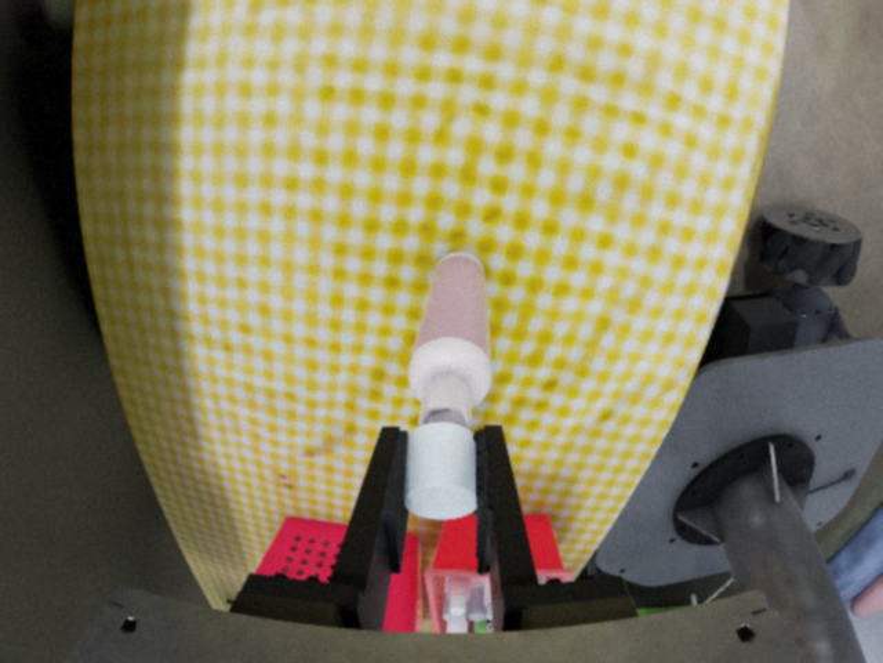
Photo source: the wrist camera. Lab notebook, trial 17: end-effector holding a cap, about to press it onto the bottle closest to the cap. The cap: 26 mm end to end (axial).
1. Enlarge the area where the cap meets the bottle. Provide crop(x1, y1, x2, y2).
crop(350, 360, 530, 540)
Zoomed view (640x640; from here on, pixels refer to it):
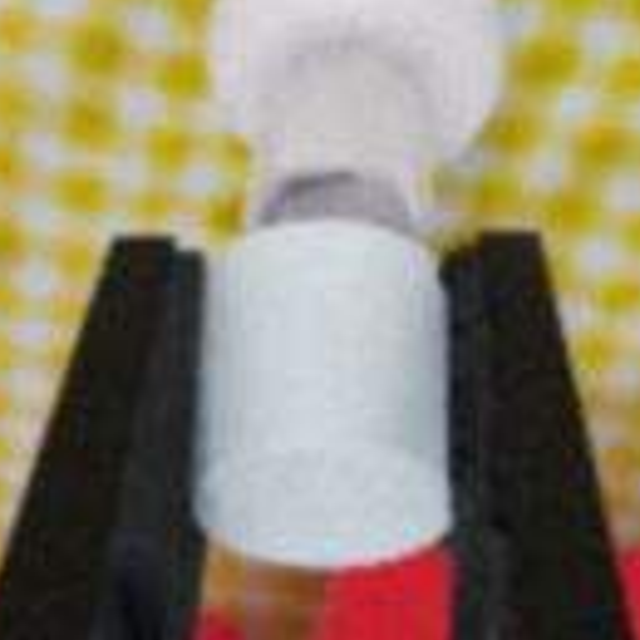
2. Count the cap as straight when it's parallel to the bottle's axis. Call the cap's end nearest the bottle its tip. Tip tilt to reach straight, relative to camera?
10.0° away from the camera.
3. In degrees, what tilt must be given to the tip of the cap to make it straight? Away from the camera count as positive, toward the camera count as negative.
+10.0°
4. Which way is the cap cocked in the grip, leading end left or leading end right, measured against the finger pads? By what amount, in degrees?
0.1 degrees left
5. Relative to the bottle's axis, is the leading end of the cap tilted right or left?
Left
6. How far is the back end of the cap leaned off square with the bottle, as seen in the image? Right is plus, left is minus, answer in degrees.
4.7°
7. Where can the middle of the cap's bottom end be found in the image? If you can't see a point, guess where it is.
[326, 292]
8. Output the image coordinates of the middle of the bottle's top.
[337, 228]
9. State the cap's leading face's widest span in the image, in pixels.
248
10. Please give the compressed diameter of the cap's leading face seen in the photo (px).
143
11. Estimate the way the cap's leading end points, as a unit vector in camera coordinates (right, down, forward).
[0.01, -0.65, 0.76]
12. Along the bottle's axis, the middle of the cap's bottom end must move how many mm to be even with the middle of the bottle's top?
10 mm
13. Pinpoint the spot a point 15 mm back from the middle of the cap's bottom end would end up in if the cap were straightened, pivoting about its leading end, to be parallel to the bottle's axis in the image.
[314, 399]
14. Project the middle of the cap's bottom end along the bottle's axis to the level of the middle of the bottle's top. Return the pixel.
[334, 227]
